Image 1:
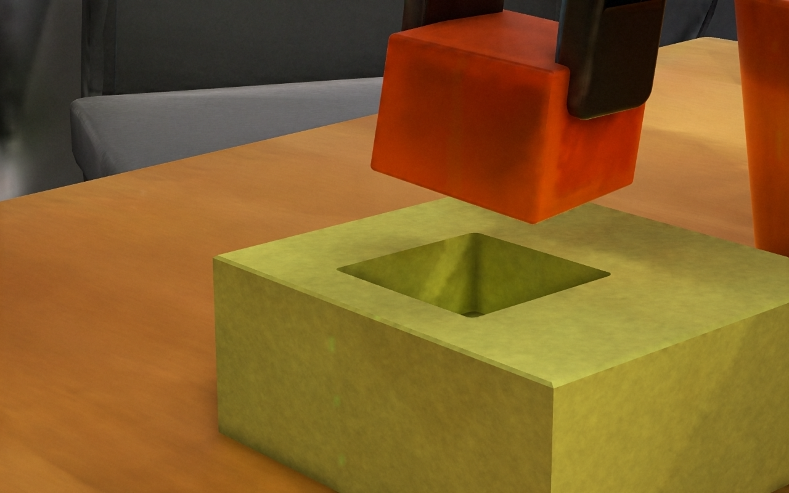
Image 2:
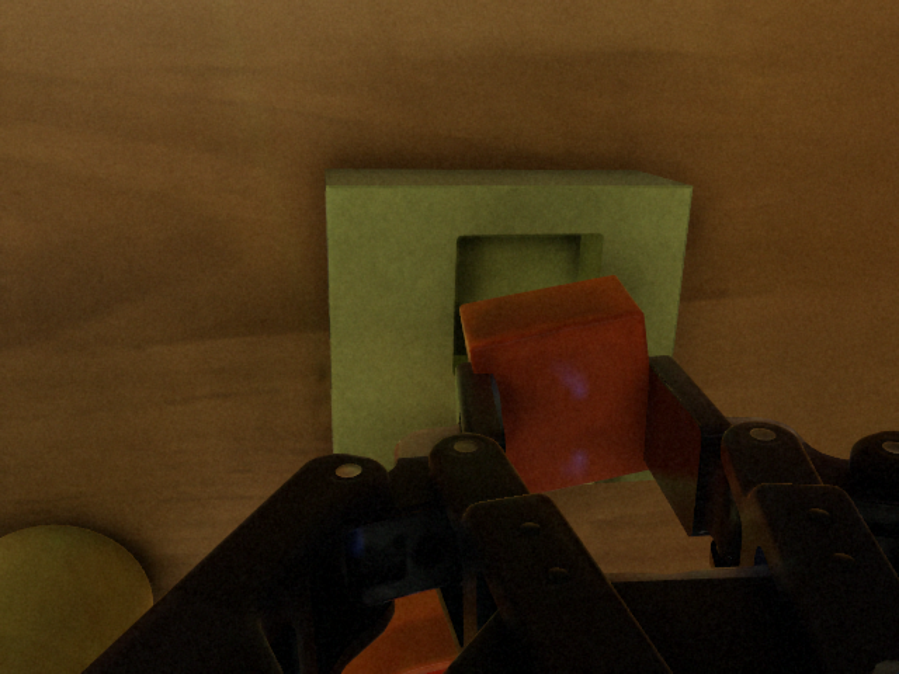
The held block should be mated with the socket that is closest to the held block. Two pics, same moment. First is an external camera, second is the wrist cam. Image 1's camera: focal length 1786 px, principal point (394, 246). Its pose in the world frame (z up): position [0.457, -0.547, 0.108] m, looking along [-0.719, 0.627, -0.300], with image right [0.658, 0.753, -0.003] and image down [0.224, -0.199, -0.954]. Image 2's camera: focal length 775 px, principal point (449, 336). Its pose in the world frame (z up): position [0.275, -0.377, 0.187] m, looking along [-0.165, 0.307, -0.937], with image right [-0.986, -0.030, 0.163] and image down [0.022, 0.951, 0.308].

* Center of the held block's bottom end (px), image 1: (502, 178)
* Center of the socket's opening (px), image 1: (473, 271)
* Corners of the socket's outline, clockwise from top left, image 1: (333, 269), (474, 230), (614, 274), (471, 319)
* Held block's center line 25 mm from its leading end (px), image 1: (519, 52)
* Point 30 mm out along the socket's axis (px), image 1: (475, 118)
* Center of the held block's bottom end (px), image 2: (547, 359)
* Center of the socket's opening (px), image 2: (527, 306)
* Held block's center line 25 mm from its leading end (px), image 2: (566, 404)
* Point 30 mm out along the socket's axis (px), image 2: (562, 343)
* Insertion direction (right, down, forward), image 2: [-0.16, -0.31, 0.94]
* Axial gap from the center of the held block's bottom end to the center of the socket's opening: 16.7 mm
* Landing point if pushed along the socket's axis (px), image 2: (529, 338)
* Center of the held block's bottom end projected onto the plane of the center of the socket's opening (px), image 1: (501, 261)
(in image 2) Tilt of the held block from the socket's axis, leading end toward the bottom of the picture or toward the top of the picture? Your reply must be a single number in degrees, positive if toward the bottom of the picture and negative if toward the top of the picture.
-2
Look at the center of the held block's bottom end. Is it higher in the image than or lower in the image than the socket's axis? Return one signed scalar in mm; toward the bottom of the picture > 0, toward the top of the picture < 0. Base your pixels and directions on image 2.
8.6
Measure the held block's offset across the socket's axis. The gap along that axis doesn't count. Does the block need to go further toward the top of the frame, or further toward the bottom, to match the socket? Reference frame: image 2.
Further toward the top
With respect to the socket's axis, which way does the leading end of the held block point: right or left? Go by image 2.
Right
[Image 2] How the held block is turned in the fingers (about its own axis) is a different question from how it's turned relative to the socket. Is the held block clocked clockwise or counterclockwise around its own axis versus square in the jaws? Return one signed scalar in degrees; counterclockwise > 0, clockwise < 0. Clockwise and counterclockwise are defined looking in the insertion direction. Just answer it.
9
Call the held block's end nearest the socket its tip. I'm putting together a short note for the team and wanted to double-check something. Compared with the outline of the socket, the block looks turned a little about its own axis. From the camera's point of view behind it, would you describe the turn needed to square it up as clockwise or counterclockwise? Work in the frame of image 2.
Clockwise
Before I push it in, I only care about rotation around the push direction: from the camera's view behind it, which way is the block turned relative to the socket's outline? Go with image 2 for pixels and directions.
Counterclockwise
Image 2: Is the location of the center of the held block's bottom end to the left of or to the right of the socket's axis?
Right
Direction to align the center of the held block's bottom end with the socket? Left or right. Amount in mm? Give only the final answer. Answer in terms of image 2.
Left, 0.9 mm
